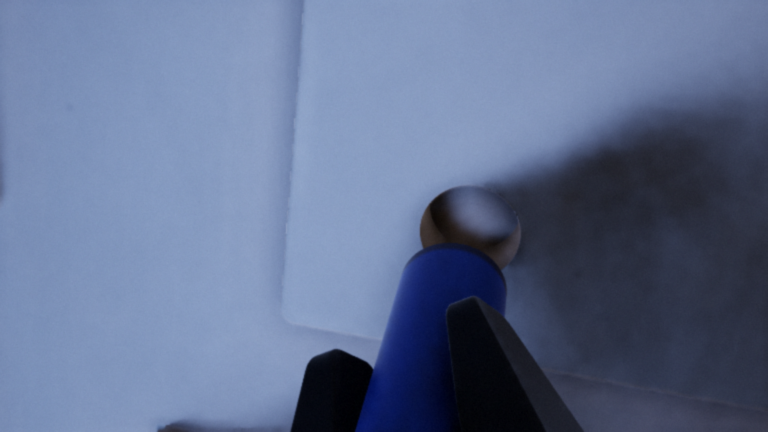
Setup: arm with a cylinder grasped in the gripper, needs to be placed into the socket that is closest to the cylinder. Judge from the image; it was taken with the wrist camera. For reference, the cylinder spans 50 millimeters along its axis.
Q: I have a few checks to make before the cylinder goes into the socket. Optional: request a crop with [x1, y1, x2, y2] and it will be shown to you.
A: [320, 72, 680, 432]
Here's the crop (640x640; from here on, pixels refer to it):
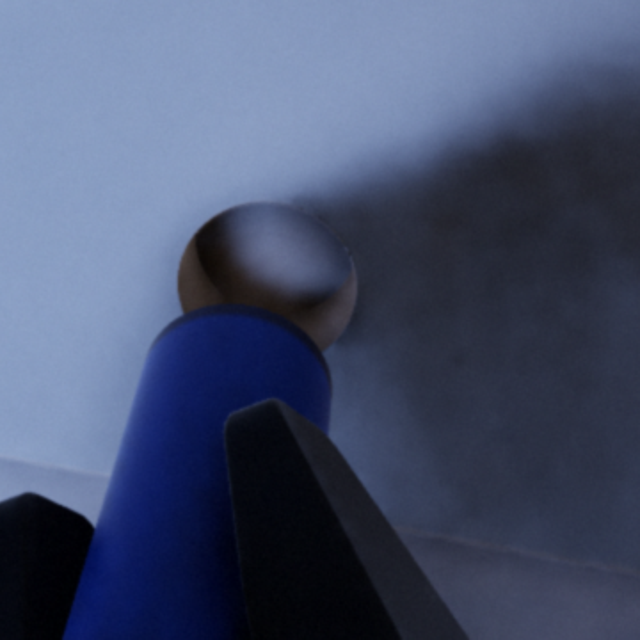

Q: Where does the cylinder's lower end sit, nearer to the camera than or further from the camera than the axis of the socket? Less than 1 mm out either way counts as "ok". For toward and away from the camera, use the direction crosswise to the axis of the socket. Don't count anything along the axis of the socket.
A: Further

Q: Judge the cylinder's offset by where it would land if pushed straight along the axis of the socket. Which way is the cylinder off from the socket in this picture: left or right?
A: left

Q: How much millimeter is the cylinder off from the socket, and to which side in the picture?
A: 1 mm to the left

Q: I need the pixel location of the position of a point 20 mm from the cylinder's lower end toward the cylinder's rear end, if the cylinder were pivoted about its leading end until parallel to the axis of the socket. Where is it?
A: [212, 496]

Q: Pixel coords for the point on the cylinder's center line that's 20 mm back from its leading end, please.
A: [207, 528]

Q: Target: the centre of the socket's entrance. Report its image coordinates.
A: [266, 286]

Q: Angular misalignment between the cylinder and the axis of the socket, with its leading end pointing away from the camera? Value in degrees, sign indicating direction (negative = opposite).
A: -8

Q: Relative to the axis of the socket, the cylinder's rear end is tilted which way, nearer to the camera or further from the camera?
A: Further

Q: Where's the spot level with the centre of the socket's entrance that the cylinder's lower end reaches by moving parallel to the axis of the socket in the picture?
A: [253, 308]

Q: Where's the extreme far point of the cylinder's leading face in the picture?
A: [220, 458]

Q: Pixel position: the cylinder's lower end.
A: [236, 382]
